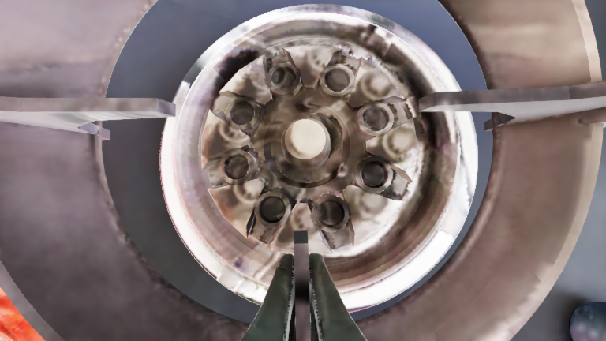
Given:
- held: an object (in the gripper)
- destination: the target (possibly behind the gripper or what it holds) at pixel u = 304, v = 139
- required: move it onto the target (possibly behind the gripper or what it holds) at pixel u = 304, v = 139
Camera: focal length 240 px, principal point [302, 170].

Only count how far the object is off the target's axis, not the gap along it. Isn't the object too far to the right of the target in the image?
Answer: No
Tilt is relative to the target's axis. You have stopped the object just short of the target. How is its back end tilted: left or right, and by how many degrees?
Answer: Right, 3°
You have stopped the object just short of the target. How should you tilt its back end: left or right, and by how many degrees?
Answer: Left, 3°
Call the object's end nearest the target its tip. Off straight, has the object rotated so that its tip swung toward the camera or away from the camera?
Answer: Away from the camera
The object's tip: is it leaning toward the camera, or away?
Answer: away
